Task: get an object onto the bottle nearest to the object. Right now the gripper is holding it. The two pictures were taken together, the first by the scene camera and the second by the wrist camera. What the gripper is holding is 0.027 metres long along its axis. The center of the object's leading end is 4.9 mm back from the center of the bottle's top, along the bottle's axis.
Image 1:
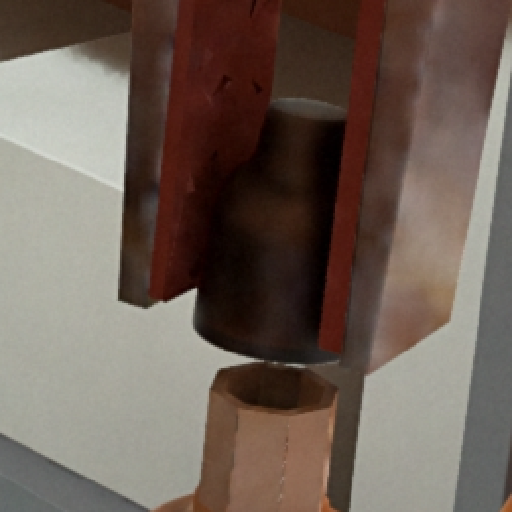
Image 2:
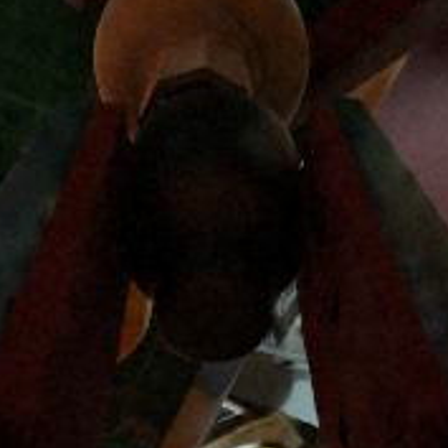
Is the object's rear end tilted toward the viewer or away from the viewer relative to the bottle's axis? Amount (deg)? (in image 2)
Away, 6°
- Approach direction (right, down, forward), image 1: [-0.13, 0.92, 0.36]
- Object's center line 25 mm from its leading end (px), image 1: [307, 127]
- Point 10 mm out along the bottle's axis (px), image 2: [197, 160]

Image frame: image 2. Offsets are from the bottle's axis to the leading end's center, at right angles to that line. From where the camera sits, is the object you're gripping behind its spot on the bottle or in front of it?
Behind

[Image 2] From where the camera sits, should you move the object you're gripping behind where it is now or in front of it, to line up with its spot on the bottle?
In front
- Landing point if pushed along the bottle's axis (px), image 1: [271, 376]
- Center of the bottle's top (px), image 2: [199, 127]
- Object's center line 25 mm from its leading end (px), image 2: [212, 307]
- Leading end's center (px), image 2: [212, 163]
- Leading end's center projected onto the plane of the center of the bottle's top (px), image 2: [212, 147]
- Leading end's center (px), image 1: [275, 337]

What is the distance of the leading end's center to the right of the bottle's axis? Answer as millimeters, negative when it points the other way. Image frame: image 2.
1.7

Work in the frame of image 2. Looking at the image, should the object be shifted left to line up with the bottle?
Yes
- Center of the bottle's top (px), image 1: [274, 387]
